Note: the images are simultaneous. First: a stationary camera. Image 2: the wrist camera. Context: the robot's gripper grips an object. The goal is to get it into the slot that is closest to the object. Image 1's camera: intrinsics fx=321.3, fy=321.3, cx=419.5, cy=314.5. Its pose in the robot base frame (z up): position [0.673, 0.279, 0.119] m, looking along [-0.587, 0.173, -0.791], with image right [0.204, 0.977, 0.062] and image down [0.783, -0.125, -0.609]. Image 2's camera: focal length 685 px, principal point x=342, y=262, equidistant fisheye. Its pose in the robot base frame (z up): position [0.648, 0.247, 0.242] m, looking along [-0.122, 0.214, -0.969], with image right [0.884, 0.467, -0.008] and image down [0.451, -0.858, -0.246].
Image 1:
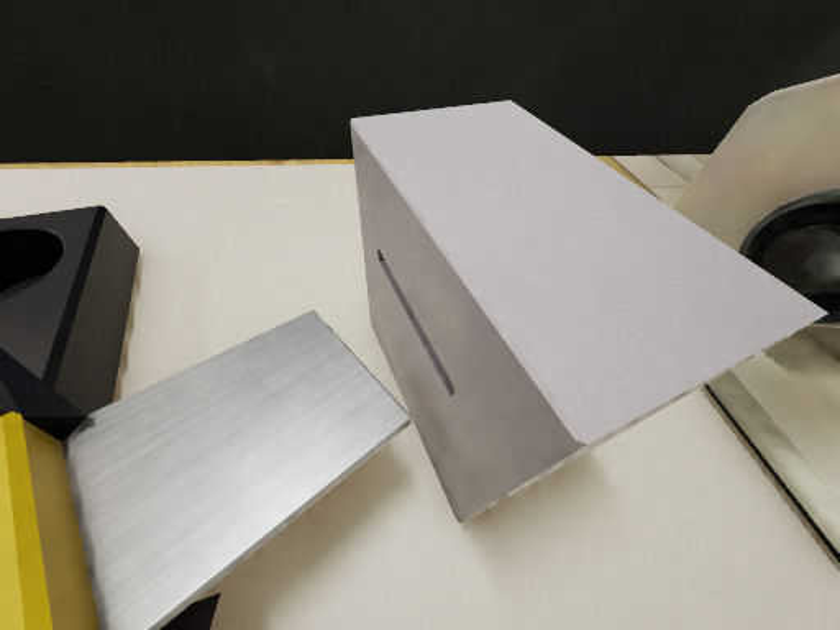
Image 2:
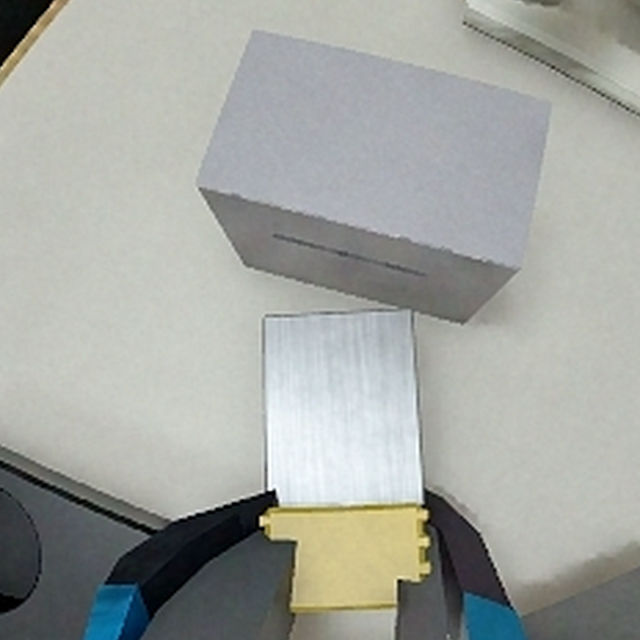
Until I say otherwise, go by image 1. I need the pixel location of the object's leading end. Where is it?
x=357, y=359
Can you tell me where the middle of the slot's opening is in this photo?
x=409, y=312
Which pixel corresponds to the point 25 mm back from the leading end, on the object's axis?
x=263, y=416
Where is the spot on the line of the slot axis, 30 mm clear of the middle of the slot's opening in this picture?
x=283, y=352
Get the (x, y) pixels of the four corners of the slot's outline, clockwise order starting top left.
x=377, y=246, x=455, y=389, x=451, y=398, x=378, y=259
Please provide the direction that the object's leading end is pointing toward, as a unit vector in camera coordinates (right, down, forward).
[0.73, -0.43, 0.53]
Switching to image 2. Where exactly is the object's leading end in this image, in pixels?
x=337, y=312
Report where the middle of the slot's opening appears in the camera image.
x=349, y=255
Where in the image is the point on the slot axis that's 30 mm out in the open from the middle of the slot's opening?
x=320, y=358
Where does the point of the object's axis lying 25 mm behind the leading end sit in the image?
x=340, y=397
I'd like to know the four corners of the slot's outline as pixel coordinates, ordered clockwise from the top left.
x=270, y=232, x=429, y=274, x=427, y=278, x=272, y=237
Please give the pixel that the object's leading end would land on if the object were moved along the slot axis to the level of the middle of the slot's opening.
x=350, y=266
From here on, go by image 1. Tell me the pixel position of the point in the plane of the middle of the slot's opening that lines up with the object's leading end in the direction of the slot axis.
x=408, y=341
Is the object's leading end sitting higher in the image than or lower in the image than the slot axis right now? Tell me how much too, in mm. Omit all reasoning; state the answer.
7 mm lower
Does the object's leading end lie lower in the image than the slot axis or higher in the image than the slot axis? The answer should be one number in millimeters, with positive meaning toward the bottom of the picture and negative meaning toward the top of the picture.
7
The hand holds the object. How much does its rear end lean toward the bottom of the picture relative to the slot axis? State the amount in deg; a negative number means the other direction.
11
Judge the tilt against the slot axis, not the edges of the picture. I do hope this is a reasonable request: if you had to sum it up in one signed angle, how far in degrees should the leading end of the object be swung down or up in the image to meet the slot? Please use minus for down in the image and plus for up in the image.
-11°
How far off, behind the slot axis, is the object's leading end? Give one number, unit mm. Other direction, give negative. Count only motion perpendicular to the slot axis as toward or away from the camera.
10
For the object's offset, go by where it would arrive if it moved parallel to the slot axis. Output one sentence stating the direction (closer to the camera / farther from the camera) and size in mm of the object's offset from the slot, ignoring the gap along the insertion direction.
The object is 10 mm farther from the camera.
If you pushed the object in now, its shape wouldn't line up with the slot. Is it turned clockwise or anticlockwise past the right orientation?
It's turned anticlockwise past it.
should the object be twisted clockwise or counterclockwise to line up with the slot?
clockwise
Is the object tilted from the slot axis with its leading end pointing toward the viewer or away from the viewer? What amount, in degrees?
15 degrees away
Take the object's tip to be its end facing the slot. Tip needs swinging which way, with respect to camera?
Toward the camera.
